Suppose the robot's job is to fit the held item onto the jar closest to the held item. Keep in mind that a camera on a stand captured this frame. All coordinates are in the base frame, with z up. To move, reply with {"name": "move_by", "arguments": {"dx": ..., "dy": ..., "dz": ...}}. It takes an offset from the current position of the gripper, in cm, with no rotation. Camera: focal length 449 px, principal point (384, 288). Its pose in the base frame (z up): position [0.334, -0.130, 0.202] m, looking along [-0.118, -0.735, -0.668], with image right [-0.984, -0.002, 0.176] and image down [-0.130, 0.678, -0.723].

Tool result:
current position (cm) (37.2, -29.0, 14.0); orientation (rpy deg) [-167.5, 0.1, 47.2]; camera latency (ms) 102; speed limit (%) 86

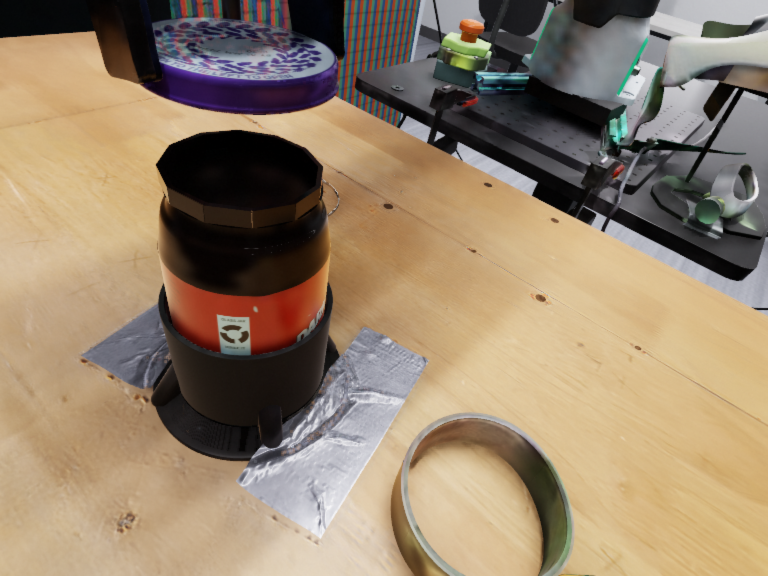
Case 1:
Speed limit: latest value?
86%

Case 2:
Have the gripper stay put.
{"name": "move_by", "arguments": {"dx": 0.0, "dy": 0.0, "dz": 0.0}}

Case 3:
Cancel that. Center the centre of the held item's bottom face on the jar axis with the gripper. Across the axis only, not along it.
{"name": "move_by", "arguments": {"dx": -0.1, "dy": 0.5, "dz": 0.0}}
